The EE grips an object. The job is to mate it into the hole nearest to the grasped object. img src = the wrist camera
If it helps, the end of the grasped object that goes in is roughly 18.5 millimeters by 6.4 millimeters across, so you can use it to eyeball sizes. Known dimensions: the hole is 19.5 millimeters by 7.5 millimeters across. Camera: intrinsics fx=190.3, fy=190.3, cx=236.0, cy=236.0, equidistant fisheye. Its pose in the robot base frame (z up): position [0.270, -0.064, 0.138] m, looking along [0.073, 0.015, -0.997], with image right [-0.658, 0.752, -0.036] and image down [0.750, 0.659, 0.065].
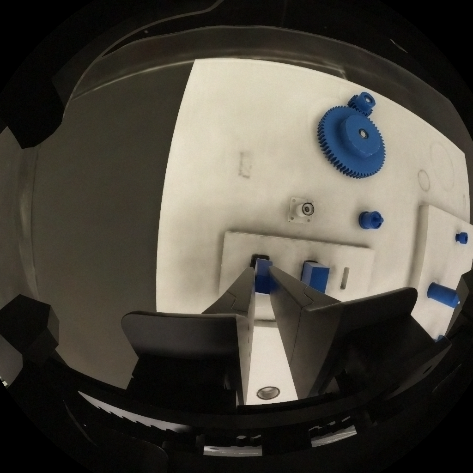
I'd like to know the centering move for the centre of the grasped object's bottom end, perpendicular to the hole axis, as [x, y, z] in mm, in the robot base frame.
[0.5, -0.4, 0.0]

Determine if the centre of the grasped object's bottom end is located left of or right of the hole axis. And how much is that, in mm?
0.6 mm right

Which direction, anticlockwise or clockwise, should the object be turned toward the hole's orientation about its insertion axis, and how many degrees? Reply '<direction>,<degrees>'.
anticlockwise,5

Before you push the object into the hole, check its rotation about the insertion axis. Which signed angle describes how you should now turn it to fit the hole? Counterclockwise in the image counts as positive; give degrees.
+5°

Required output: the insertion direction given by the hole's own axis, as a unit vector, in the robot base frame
[0.00, 0.00, -1.00]

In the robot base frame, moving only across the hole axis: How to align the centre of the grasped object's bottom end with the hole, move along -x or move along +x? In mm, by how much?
0.5 mm +x

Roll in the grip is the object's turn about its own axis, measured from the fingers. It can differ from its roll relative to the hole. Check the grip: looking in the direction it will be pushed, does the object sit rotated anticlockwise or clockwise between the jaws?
It sits rotated clockwise between the jaws.

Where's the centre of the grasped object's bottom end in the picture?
x=259, y=272

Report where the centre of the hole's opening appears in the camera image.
x=258, y=272

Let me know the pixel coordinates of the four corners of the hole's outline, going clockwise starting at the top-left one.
x=254, y=257, x=266, y=258, x=261, y=286, x=250, y=285

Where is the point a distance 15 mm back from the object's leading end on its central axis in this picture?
x=261, y=278

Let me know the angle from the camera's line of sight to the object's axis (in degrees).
15

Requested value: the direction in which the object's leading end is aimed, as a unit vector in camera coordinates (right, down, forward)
[0.03, -0.06, 1.00]

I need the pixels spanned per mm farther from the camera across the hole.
1.4

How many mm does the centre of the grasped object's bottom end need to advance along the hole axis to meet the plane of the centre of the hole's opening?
Can't tell exactly from this far: roughly 0 to 2 mm. A closer look would settle it.

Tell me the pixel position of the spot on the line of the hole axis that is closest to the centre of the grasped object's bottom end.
x=258, y=272

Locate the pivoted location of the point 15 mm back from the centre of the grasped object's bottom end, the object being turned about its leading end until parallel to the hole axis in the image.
x=261, y=278

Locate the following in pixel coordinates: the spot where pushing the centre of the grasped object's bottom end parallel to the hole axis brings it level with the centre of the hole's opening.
x=259, y=272

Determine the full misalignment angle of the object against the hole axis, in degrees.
0
